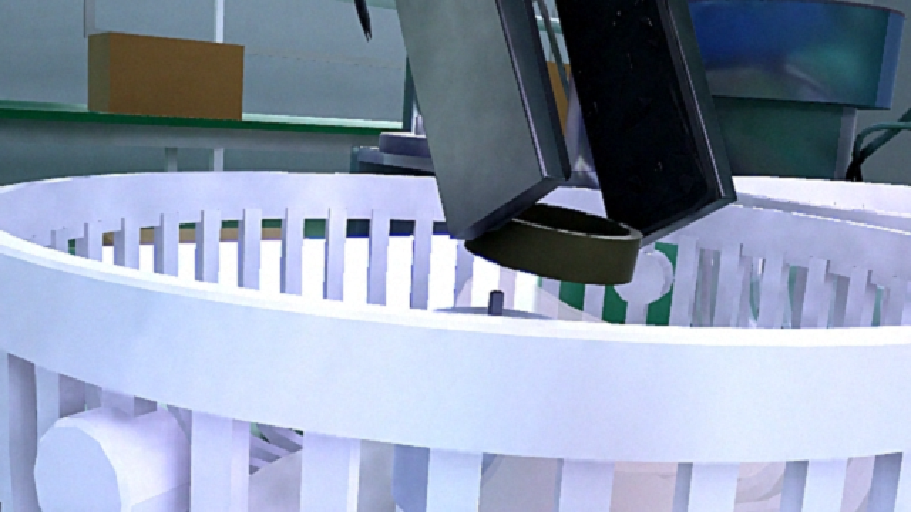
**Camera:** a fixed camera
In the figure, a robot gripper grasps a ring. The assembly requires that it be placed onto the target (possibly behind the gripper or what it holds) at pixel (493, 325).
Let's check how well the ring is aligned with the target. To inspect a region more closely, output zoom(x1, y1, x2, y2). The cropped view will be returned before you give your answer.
zoom(320, 12, 820, 512)
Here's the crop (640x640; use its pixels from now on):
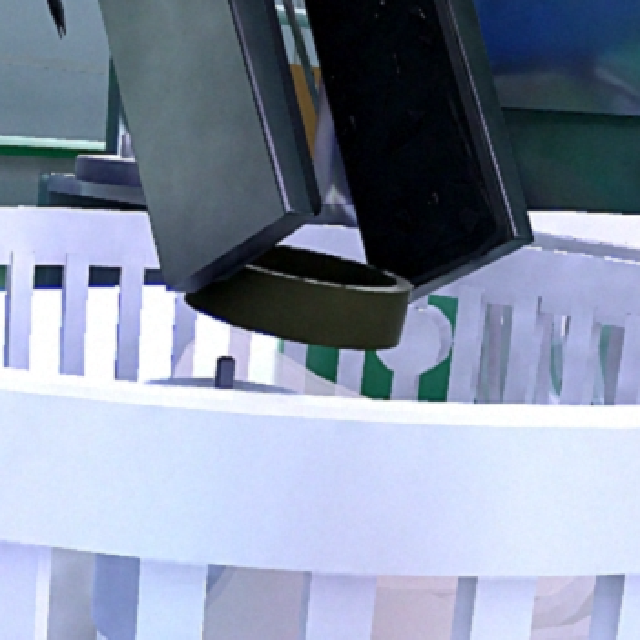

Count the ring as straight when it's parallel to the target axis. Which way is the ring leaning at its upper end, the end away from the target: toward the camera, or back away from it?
Toward the camera

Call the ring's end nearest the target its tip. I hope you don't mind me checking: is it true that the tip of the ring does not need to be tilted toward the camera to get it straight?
No

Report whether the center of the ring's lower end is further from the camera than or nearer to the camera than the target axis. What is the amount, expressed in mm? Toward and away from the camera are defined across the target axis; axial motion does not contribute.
further, 4.1 mm

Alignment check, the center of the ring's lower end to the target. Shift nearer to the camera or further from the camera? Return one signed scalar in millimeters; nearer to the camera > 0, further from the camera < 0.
4.1

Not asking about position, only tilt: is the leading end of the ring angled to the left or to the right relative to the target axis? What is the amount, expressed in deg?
left, 7 degrees

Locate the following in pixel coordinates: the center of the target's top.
(222, 401)

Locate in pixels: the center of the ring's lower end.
(291, 318)

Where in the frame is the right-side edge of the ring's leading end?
(399, 339)

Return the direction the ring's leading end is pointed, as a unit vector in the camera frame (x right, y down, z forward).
[-0.18, 0.96, 0.20]

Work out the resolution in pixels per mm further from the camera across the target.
1.8

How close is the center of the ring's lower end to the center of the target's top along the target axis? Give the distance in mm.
10.9 mm

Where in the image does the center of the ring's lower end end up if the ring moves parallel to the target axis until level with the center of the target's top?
(284, 399)

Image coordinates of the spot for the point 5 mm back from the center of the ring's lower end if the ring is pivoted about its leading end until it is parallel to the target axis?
(294, 280)
